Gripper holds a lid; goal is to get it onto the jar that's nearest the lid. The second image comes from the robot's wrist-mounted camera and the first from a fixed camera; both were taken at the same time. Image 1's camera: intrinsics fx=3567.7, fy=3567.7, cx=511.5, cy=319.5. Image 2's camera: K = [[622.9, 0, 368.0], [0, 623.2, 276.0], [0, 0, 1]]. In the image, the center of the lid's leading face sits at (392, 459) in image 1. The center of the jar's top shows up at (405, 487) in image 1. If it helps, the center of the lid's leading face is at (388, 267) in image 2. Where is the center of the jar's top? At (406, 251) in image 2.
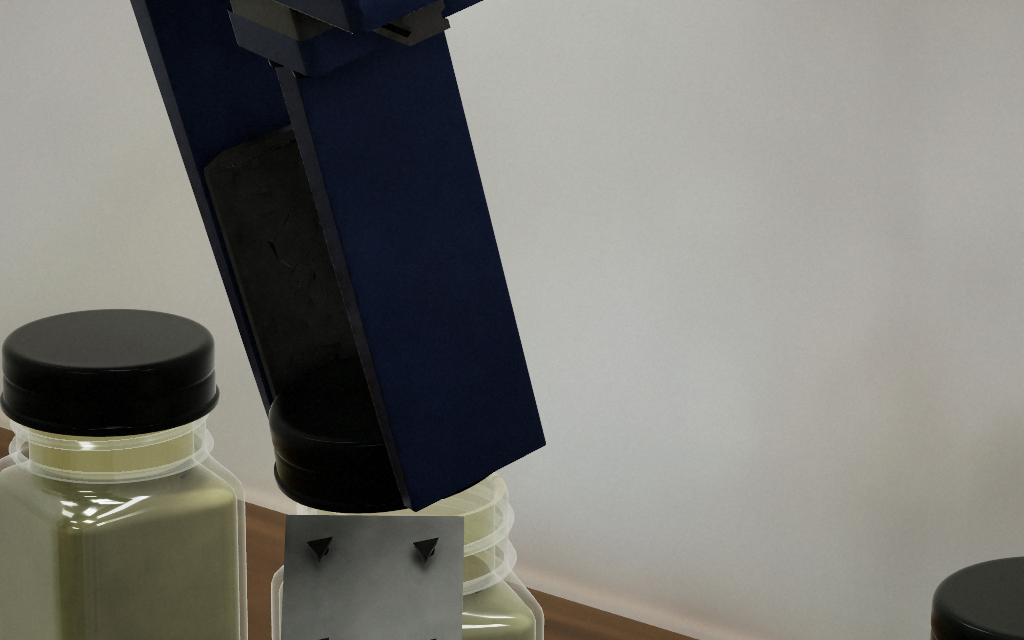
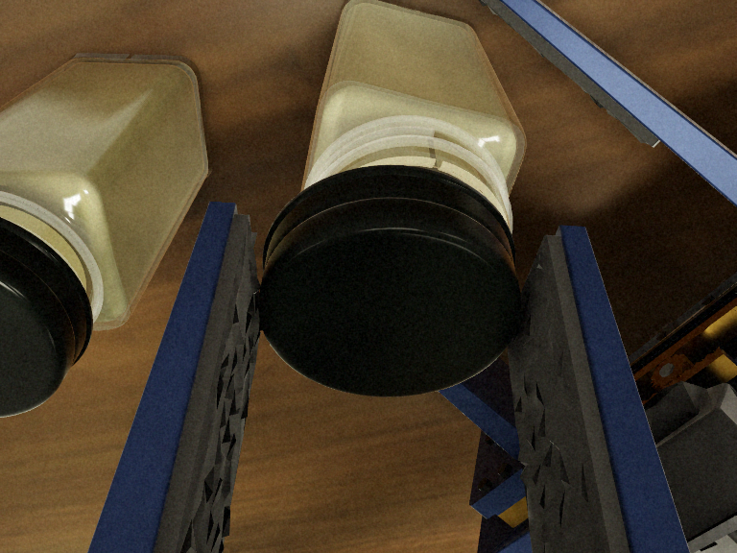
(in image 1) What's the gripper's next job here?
Swing the lid's rear end 8° to the right and 6° further from the camera, pivoting on its leading end. Move the lid 2.1 mm to the right and 2.4 mm nearer to the camera. Then slide it straight on.
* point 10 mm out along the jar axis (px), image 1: (404, 433)
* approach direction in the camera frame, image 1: [0.00, 0.95, 0.30]
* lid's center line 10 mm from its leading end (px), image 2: (389, 312)
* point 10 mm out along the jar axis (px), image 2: (408, 285)
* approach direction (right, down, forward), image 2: [0.02, -0.57, 0.82]
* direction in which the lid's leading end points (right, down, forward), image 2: [0.01, -0.70, 0.71]
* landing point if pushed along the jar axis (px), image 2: (388, 253)
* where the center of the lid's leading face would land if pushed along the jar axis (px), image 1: (392, 483)
